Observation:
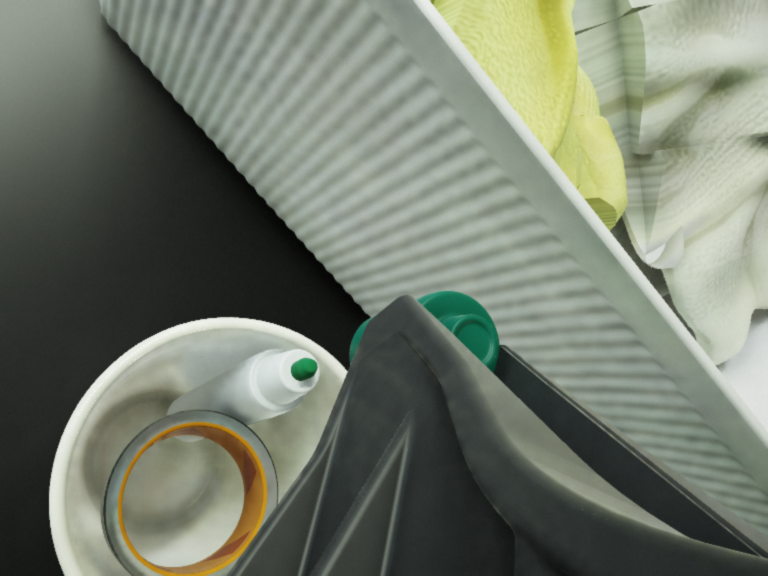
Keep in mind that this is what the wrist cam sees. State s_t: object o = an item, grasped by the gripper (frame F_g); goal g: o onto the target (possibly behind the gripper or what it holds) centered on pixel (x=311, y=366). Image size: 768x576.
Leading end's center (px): [387, 356]
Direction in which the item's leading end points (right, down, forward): [-0.46, 0.18, 0.87]
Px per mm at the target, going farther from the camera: 3.9
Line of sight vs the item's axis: 28 degrees
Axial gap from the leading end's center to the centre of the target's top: 35.1 mm
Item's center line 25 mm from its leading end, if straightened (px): [457, 344]
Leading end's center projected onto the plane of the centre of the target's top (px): [318, 368]

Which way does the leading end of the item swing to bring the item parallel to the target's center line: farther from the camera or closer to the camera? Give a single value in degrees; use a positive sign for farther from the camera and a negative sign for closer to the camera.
0

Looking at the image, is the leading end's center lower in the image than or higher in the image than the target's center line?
Lower

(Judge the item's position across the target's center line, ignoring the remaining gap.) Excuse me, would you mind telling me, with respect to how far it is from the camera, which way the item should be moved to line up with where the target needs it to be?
Nearer the camera

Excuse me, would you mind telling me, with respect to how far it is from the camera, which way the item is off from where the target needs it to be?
Too far from the camera
